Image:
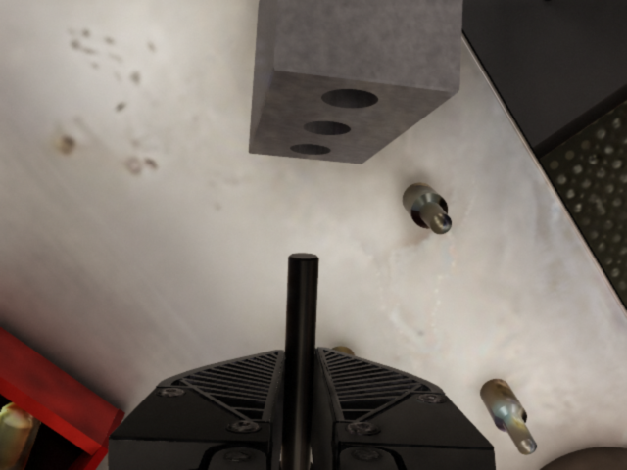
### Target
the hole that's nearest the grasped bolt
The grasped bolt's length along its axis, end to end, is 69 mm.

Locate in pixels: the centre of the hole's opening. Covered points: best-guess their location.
(326, 128)
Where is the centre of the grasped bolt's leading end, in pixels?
(303, 255)
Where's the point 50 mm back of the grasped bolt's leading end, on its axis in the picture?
(296, 432)
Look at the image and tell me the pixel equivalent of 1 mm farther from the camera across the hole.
1.0
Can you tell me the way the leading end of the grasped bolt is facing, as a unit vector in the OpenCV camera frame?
[0.04, -0.99, -0.17]
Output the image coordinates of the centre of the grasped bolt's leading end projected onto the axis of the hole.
(319, 256)
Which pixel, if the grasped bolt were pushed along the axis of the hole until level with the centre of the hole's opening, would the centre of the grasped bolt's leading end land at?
(311, 127)
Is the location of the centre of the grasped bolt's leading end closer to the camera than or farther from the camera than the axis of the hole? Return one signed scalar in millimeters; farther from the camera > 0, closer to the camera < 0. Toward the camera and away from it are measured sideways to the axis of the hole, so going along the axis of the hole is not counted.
0.3
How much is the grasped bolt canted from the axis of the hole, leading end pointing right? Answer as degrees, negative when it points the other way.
-1
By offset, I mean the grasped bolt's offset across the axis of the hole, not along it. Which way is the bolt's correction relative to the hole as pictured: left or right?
Right
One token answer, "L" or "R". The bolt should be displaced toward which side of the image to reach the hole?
R
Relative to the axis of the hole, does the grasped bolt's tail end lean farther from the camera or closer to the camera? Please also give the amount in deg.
farther, 15 degrees
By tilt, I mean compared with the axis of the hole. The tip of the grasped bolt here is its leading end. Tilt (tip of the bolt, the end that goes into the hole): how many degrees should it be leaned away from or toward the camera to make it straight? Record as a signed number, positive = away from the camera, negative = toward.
15°
